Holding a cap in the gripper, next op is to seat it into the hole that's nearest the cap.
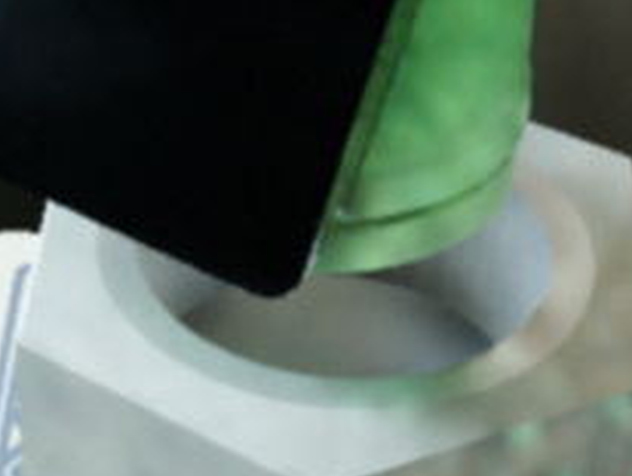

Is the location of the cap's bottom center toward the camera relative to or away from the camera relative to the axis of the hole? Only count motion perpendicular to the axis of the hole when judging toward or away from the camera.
Away
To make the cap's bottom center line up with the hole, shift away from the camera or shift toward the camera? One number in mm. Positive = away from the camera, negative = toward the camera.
-1.5
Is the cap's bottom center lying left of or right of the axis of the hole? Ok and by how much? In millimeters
Left, 2.1 mm
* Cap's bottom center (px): [314, 156]
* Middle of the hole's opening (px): [340, 241]
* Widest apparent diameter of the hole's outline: 417 px
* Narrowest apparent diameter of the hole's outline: 253 px
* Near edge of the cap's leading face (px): [304, 277]
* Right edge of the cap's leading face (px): [515, 162]
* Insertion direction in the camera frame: [0.04, 0.80, 0.59]
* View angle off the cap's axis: 55°
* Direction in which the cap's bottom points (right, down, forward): [0.07, 0.81, 0.58]
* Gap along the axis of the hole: 5.6 mm
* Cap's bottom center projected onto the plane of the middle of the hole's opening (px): [310, 224]
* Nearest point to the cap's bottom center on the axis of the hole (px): [345, 171]
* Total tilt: 2°
